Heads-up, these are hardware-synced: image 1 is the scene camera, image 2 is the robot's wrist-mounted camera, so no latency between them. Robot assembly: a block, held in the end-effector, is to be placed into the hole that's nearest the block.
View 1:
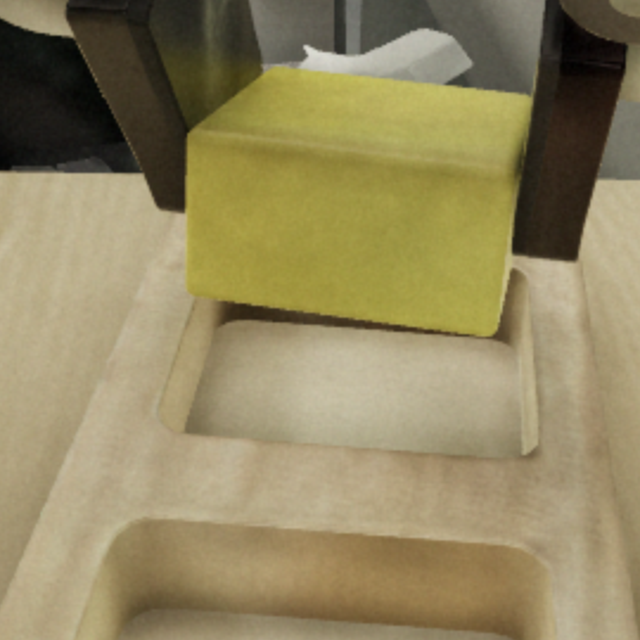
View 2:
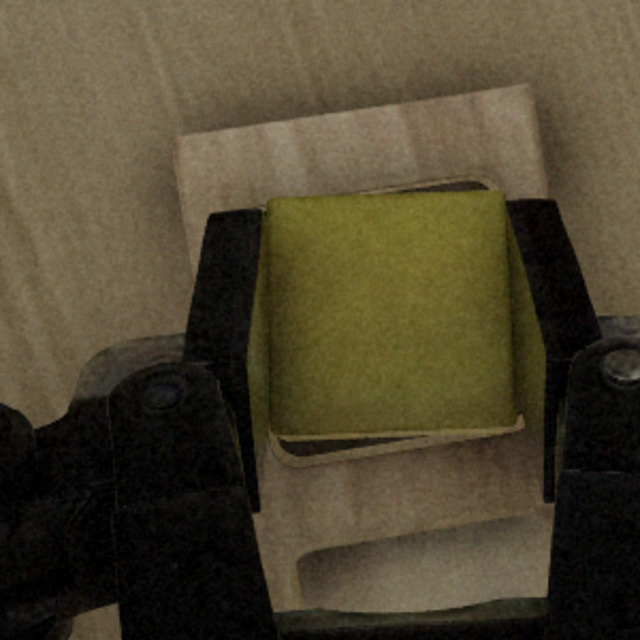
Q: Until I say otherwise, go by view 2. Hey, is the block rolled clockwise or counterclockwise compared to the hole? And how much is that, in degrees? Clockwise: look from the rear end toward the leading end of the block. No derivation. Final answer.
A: Clockwise, 7 degrees
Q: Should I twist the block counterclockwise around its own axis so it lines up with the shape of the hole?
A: Yes
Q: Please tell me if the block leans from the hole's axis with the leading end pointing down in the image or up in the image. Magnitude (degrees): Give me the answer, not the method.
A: Down, 9 degrees
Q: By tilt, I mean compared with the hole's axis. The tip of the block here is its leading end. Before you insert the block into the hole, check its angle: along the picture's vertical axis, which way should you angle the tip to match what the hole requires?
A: Up
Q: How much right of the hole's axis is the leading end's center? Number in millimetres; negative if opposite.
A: 0.5
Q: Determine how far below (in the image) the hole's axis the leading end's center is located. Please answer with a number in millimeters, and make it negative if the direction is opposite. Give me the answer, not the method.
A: 0.4
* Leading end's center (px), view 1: x=366, y=264
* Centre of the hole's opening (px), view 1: x=359, y=337
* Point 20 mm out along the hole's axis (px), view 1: x=366, y=180
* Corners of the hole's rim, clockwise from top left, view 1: x=216, y=240, x=528, y=264, x=541, y=461, x=144, y=429
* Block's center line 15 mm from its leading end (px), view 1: x=375, y=131
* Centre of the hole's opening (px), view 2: x=385, y=320
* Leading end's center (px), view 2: x=390, y=326
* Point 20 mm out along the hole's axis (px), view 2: x=387, y=325
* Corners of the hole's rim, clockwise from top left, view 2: x=231, y=210, x=499, y=170, x=540, y=430, x=270, y=473
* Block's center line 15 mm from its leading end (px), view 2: x=390, y=311
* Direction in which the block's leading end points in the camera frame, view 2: [-0.03, 0.20, 0.98]
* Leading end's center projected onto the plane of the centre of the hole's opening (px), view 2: x=389, y=323
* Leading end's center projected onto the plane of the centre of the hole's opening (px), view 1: x=362, y=340
